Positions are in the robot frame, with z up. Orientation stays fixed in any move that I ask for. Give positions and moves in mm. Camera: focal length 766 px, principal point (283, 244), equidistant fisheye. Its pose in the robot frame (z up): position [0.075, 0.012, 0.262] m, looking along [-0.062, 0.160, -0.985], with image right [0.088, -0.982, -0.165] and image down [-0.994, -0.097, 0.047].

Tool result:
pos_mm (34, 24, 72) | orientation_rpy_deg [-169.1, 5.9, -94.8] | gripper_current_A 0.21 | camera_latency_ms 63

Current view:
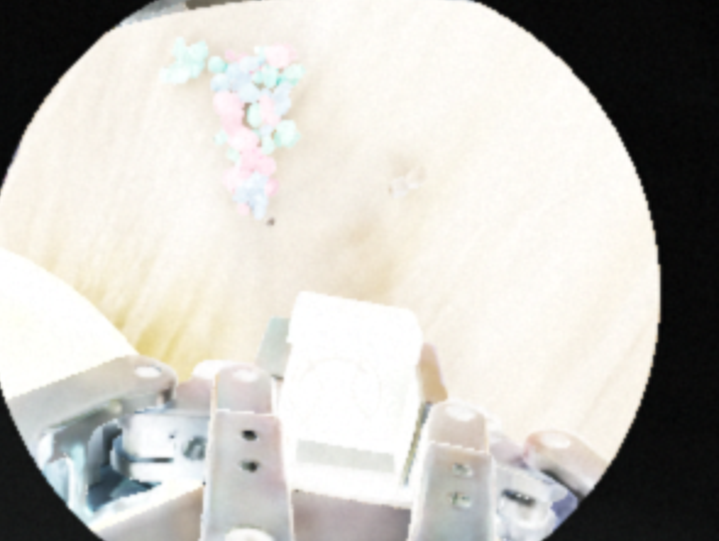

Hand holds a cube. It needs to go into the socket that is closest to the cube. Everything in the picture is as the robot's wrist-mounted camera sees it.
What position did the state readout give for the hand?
(34, 24, 72)
